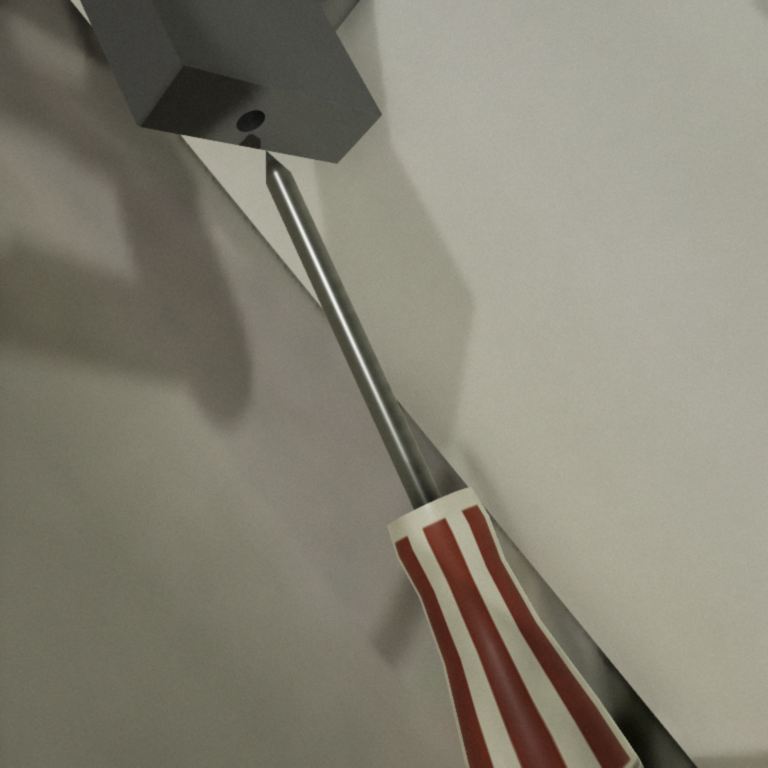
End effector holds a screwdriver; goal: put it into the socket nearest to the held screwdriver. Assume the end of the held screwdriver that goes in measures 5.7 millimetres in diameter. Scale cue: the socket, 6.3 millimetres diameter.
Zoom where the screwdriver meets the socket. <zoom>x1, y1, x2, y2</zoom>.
<zoom>180, 70, 380, 270</zoom>
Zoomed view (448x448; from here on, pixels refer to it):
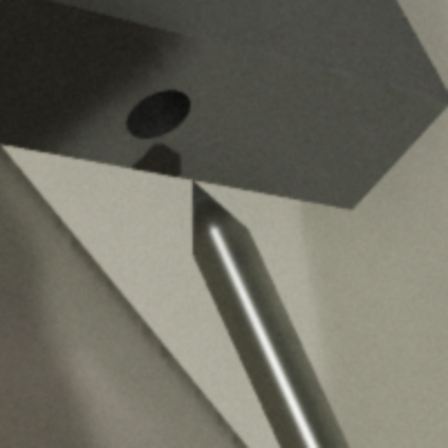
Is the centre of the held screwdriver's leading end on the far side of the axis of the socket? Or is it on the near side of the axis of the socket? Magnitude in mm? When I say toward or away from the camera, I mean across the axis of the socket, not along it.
0 mm
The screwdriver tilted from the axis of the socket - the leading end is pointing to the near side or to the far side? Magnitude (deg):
Near side, 5°
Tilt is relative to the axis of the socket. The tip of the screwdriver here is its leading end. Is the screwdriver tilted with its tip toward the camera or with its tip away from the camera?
It's tilted 5° with its tip toward the camera.
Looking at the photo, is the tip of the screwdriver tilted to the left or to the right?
To the right.
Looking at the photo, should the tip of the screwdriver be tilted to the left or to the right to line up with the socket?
To the left.
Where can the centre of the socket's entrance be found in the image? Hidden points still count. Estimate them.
[158, 114]
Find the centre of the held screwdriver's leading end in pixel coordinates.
[191, 179]
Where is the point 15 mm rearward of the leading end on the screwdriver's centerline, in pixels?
[255, 319]
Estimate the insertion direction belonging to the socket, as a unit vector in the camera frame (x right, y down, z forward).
[-0.43, -0.85, 0.29]
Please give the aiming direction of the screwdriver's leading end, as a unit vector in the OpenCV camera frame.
[-0.41, -0.89, 0.22]
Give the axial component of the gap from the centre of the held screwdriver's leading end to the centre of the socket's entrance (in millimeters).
7 mm
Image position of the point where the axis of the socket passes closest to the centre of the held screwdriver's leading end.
[190, 178]
